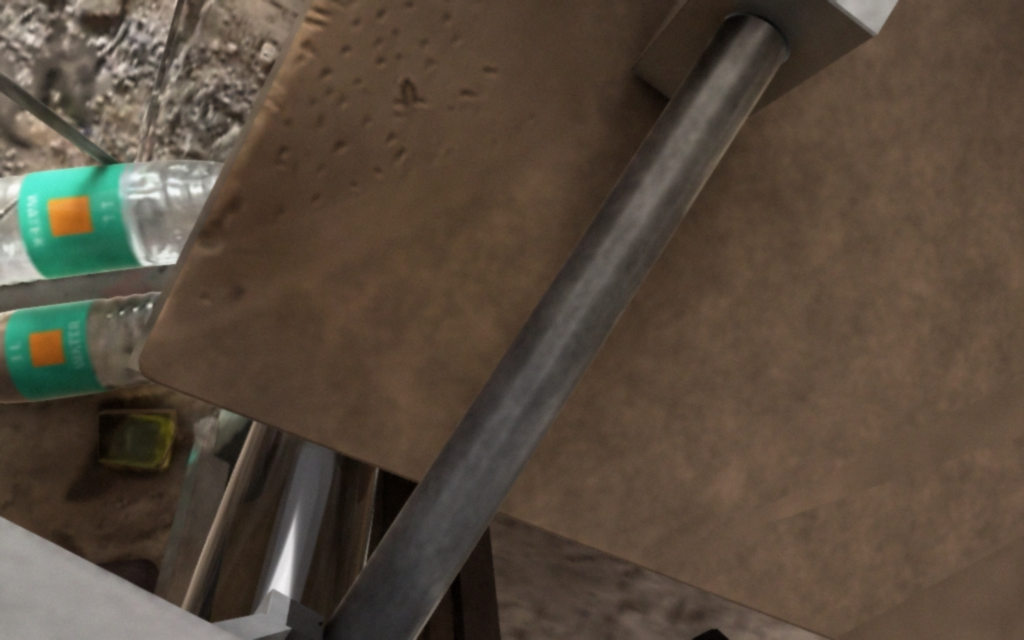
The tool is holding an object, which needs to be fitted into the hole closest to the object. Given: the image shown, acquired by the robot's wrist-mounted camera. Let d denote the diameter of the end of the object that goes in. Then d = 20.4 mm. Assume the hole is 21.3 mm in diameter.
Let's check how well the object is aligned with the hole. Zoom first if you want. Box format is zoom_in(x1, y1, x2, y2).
zoom_in(580, 0, 910, 330)
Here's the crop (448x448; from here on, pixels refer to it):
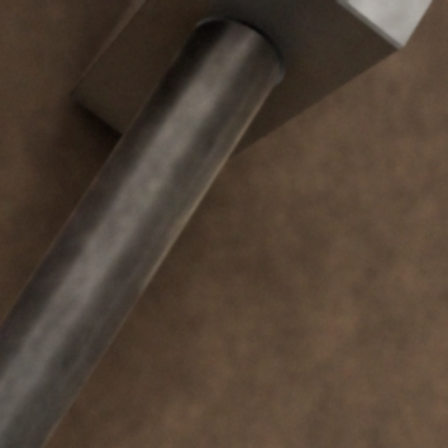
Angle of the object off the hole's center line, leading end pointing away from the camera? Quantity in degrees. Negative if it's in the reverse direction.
1
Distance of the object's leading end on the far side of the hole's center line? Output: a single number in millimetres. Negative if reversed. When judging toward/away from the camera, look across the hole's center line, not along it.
-3.7
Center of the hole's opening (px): [236, 55]
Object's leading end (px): [233, 56]
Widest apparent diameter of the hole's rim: 102 px
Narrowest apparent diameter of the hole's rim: 65 px
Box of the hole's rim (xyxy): [190, 16, 285, 91]
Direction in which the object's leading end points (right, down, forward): [0.55, -0.83, 0.12]
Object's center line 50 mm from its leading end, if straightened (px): [108, 254]
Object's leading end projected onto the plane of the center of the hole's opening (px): [241, 44]
